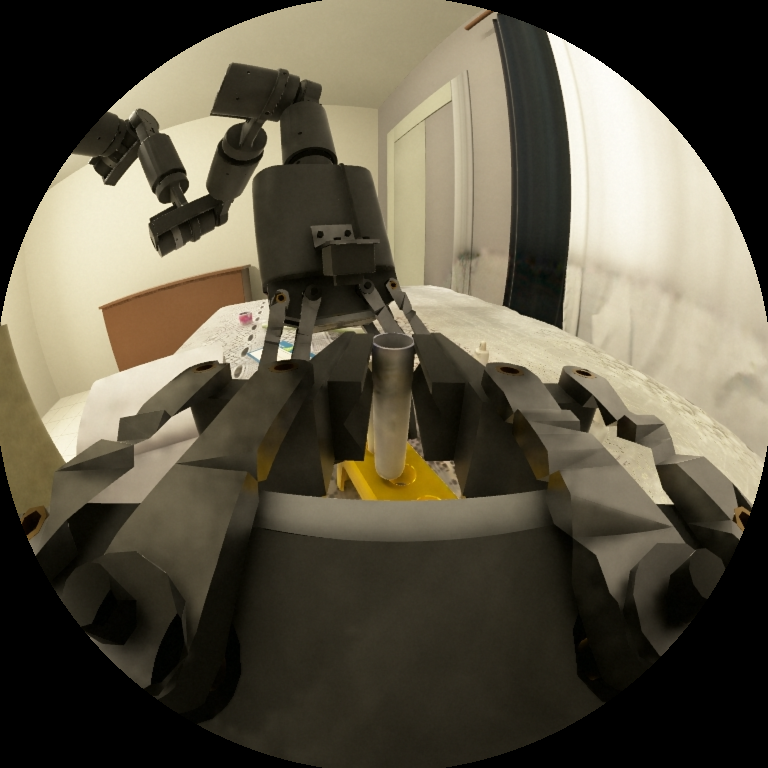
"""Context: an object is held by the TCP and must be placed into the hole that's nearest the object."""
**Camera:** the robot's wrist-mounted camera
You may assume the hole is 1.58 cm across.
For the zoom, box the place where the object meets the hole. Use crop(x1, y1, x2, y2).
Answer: crop(300, 400, 450, 550)
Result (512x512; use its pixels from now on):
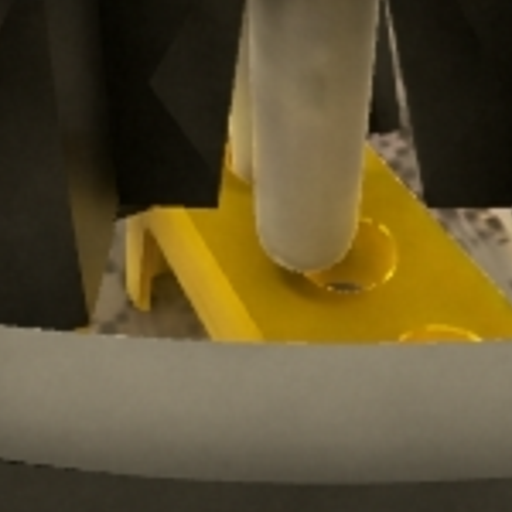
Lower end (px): [305, 245]
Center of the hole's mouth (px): [346, 251]
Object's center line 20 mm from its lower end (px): [308, 158]
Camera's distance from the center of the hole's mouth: 15.0 cm
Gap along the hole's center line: 1.3 mm
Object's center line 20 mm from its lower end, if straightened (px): [307, 153]
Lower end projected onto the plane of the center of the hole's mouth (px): [305, 251]
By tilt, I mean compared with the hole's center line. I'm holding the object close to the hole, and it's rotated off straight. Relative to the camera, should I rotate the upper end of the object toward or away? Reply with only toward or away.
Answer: away
